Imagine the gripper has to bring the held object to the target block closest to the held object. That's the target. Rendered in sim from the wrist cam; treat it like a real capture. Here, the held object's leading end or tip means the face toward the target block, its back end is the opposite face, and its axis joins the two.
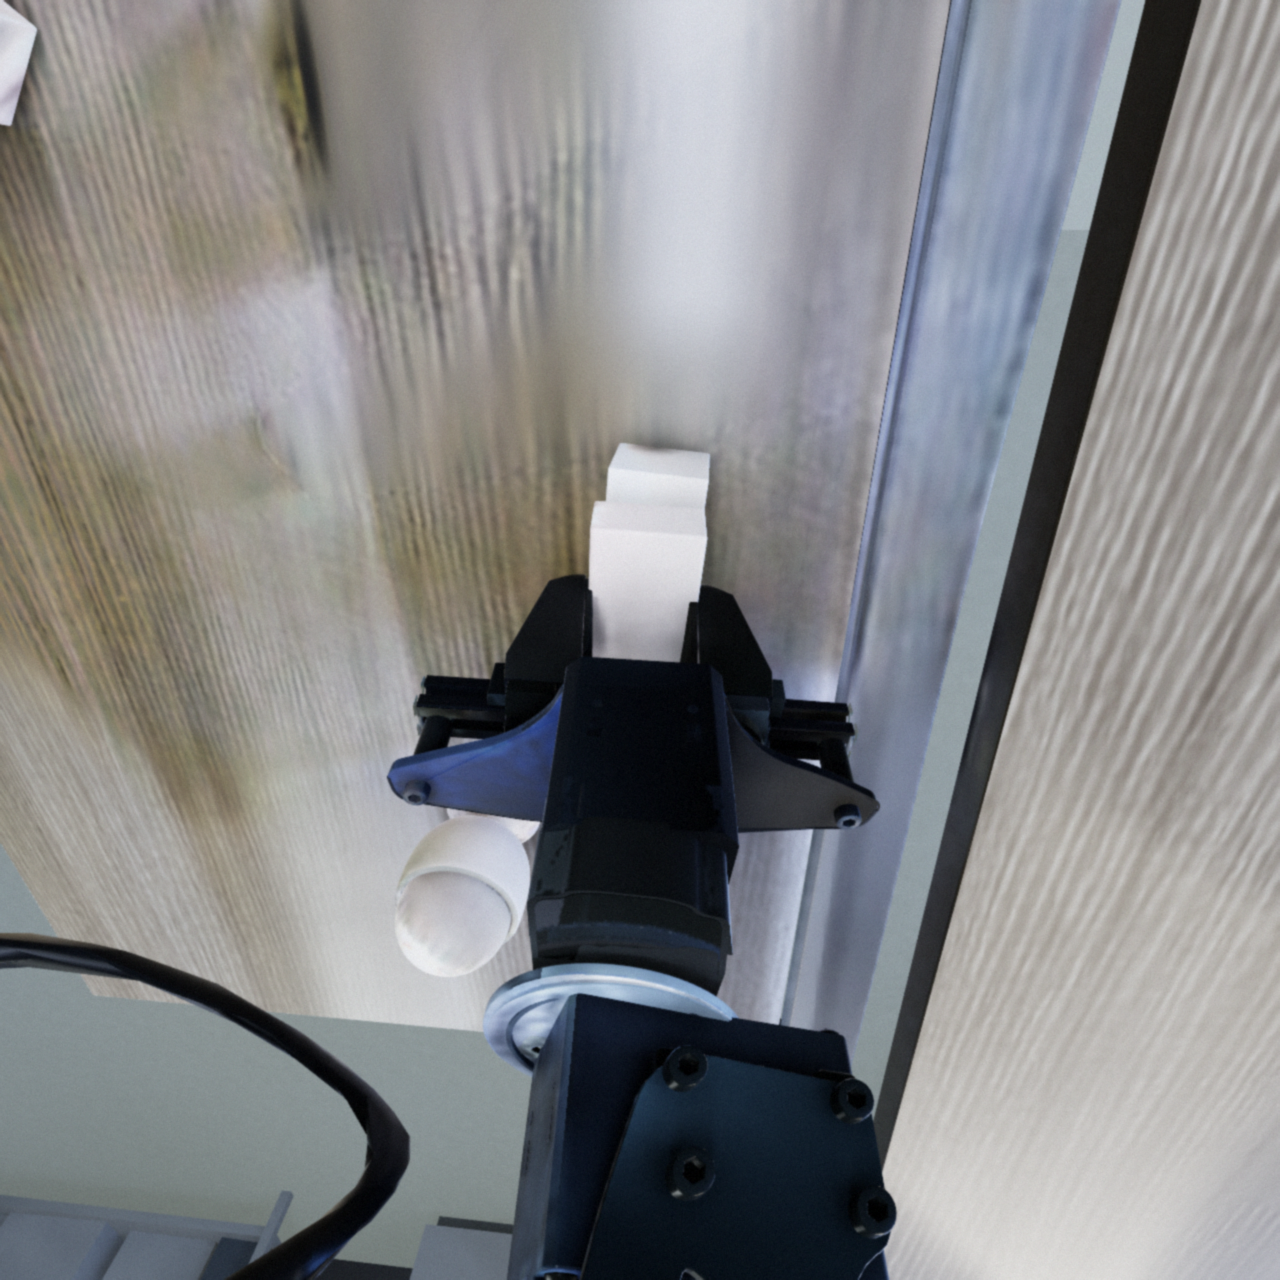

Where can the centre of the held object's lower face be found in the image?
(642, 595)
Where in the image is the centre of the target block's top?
(648, 567)
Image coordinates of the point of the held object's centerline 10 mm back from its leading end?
(641, 616)
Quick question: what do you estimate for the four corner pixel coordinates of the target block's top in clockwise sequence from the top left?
(609, 468), (709, 480), (682, 654), (594, 642)
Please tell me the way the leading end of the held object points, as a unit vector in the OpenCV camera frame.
[0.02, -0.62, 0.78]
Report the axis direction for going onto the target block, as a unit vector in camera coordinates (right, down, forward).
[0.09, -0.49, 0.87]
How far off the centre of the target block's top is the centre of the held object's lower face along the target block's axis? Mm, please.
19.8 mm
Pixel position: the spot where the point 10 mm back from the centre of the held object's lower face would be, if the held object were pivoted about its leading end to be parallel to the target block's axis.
(638, 611)
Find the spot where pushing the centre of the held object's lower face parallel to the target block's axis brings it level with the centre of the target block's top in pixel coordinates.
(647, 567)
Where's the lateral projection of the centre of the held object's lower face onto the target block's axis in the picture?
(642, 595)
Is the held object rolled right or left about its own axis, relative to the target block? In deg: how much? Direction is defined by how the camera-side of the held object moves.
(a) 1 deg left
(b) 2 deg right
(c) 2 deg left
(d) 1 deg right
c
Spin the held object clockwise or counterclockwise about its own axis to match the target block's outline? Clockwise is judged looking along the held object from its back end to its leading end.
clockwise
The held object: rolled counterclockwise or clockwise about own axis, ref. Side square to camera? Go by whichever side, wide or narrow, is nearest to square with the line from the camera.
clockwise
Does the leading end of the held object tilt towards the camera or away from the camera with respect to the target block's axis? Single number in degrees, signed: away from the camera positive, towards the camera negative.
-8
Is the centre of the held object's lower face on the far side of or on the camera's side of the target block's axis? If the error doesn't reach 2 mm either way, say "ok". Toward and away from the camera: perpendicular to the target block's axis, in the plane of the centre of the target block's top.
ok
